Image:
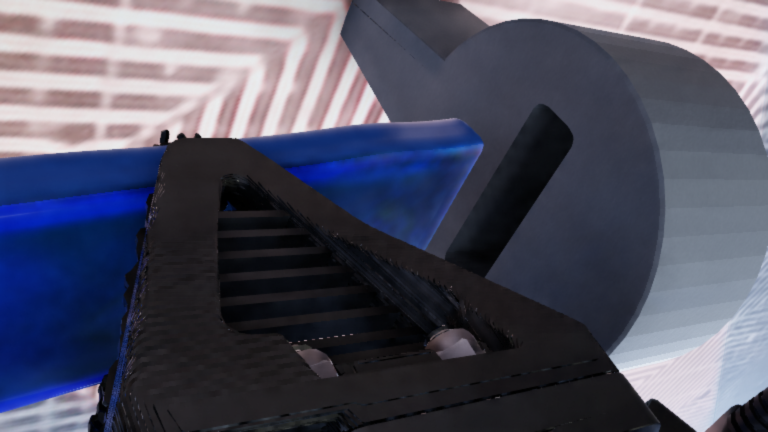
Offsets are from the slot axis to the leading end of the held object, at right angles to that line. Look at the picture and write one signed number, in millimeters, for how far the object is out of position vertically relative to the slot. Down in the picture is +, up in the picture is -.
+0.9 mm
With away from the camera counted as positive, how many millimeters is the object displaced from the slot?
2.8 mm
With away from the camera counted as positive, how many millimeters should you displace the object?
-2.8 mm
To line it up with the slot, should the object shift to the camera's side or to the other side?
the camera's side
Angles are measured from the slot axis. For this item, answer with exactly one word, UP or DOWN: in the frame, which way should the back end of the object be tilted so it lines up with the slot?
UP
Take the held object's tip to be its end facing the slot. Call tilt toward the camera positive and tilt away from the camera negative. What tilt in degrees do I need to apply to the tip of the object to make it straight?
+7°
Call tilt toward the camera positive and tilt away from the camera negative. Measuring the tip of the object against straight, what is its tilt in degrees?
-7°
